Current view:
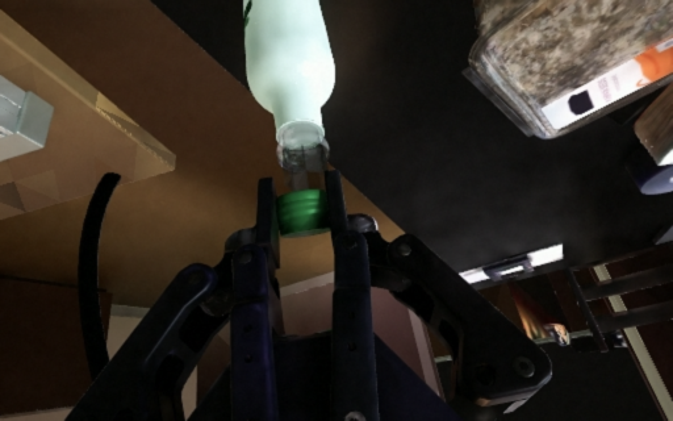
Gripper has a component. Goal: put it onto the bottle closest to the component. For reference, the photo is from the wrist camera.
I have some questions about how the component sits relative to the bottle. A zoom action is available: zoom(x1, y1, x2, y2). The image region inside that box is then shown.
zoom(230, 140, 370, 280)
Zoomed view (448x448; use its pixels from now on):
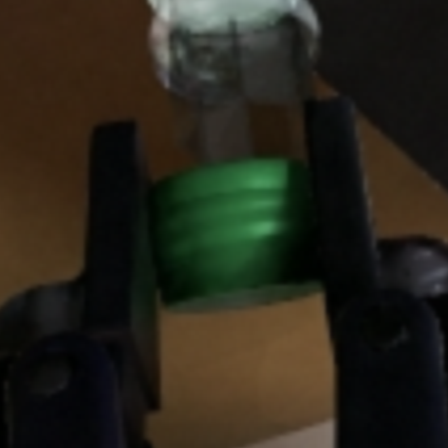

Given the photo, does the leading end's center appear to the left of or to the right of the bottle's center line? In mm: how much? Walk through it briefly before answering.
Leading end at (233, 179), bottle at (248, 135)
Gap along the axis ≈ 6.9 mm
Pushed straight on, it lands at (228, 138)
Its miss has a component of 20.8 px to the left
Scale that way ≈ 6.92 px/mm
Offset = 20.8 / 6.92 = 3.0 mm
Final answer: Left, 3.0 mm

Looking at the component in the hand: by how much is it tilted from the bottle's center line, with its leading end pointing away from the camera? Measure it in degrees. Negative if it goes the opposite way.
-17
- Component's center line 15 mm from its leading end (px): (247, 282)
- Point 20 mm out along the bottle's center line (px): (266, 258)
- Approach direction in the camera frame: [-0.16, -0.89, 0.44]
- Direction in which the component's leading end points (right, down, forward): [-0.15, -0.98, 0.16]
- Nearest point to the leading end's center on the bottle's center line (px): (254, 176)
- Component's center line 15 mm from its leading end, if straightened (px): (245, 273)
